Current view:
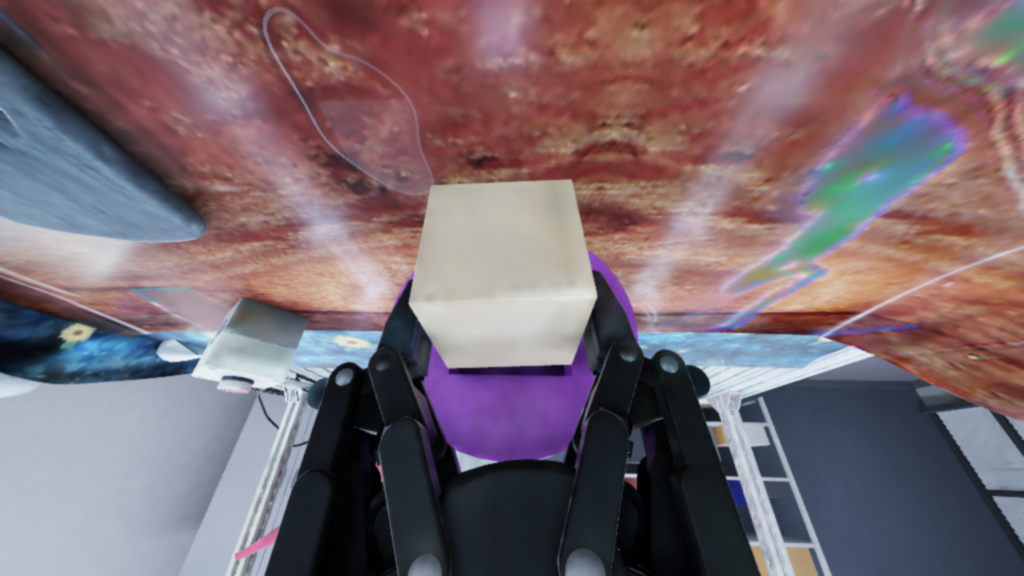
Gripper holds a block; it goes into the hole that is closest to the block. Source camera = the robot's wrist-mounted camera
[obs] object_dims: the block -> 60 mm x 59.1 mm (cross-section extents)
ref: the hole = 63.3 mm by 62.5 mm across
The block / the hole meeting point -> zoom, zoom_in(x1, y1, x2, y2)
zoom_in(330, 140, 610, 420)
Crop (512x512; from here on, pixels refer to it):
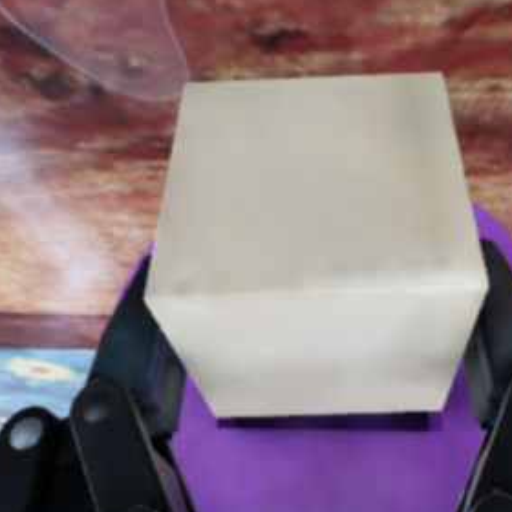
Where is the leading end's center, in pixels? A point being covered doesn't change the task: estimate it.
(326, 316)
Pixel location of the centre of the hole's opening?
(331, 327)
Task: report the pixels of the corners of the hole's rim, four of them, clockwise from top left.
(239, 242), (427, 243), (443, 431), (215, 428)
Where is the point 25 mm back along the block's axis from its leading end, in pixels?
(322, 268)
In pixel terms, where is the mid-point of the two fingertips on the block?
(321, 247)
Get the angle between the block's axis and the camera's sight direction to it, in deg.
30
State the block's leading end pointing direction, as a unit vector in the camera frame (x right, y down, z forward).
[0.03, 0.56, 0.83]
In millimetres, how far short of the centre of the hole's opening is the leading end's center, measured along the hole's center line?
9.0 mm
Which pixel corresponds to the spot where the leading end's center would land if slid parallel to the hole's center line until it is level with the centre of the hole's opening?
(327, 329)
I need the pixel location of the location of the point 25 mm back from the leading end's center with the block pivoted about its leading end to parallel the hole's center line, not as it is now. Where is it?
(322, 272)
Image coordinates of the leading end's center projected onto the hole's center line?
(330, 314)
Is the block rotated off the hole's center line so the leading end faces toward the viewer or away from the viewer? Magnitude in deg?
3° toward
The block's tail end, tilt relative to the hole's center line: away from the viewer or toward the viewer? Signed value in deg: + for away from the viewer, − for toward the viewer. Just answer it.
+3
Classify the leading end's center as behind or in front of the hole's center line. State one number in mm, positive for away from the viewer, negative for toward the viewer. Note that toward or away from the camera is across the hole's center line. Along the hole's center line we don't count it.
-0.6
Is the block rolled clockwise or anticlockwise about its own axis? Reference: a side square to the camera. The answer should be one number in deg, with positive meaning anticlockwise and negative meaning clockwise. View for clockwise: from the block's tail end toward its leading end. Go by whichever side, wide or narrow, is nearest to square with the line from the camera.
-3
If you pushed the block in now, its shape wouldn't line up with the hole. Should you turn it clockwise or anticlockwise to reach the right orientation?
Turn it clockwise.
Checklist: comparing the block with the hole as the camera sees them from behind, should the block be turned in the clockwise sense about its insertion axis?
Yes
